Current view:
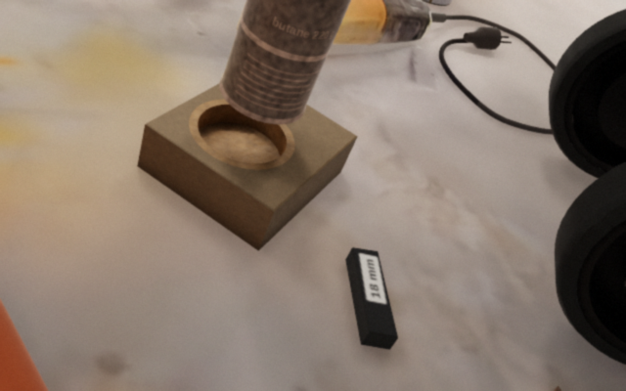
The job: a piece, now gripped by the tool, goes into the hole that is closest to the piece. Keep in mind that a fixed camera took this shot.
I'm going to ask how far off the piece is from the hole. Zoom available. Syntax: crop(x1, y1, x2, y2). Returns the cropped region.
crop(70, 0, 360, 290)
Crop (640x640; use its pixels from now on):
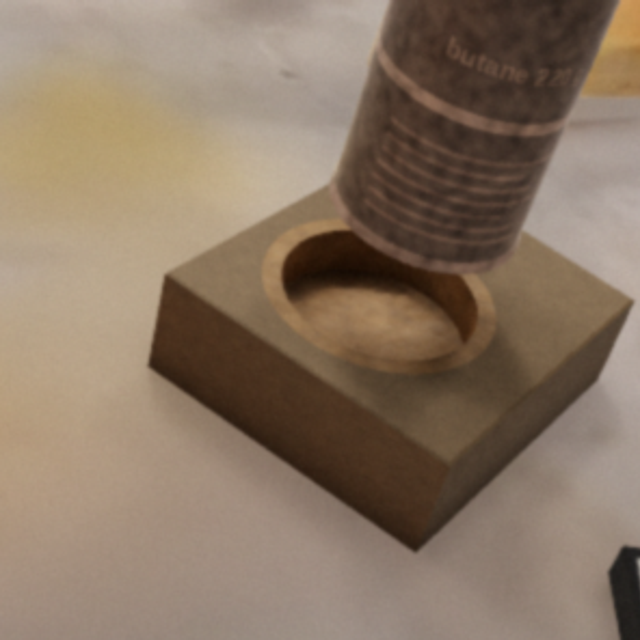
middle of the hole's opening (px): (381, 292)
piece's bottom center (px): (424, 212)
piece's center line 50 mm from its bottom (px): (472, 85)
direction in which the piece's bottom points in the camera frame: [-0.35, 0.70, 0.63]
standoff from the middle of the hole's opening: 35.5 mm
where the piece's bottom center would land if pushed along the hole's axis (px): (398, 293)

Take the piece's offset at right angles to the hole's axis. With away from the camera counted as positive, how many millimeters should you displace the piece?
-2.3 mm

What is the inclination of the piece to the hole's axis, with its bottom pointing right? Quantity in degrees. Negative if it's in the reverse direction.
-2
